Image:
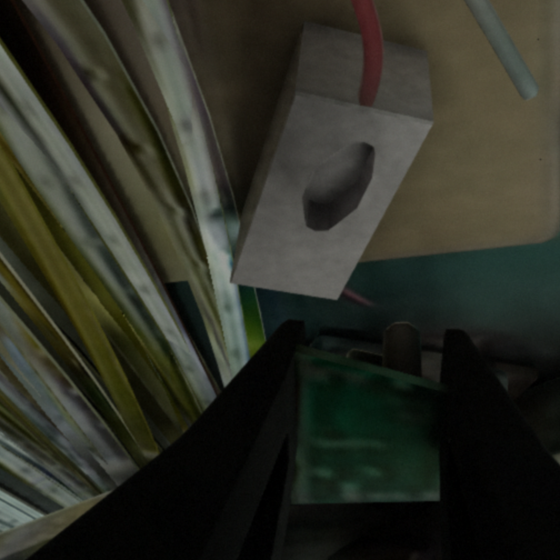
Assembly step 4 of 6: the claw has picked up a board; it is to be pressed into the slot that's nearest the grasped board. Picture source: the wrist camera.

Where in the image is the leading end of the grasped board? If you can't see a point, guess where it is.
(371, 372)

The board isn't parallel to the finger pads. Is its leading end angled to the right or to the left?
left

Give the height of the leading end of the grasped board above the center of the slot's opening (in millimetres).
38 mm

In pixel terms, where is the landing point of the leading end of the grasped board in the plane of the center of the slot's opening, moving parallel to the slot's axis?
(371, 181)

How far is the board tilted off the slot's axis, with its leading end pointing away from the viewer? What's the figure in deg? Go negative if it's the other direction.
+8

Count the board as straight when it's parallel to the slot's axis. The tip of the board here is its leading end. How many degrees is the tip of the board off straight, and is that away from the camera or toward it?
8°, away from the camera

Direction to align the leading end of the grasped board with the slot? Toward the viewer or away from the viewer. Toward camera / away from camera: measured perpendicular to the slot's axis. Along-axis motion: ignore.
away

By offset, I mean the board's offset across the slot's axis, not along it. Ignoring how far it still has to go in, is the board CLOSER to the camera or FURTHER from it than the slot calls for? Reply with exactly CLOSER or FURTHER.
CLOSER

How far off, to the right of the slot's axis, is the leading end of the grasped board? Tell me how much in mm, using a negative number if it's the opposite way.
+7

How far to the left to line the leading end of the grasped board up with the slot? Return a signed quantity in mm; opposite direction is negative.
+7

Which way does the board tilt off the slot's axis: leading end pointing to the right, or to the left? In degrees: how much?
0°

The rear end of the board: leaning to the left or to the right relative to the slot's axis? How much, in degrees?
0°

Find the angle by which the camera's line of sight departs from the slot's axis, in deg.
52°

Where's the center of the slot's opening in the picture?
(336, 188)
